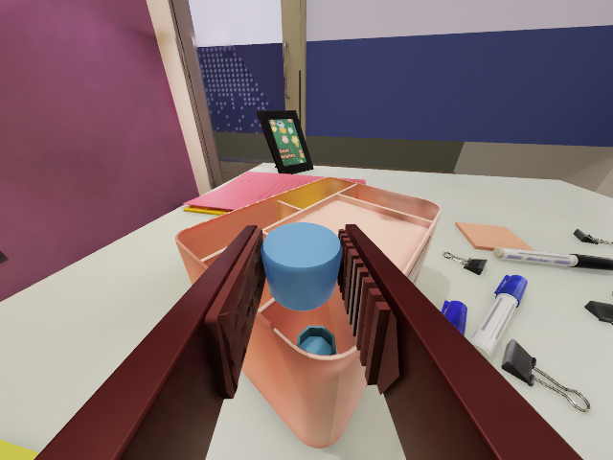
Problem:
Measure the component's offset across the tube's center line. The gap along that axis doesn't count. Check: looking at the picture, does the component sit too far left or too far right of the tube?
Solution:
Too far left
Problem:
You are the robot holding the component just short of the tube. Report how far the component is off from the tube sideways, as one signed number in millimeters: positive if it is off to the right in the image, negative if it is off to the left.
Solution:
-7.1 mm
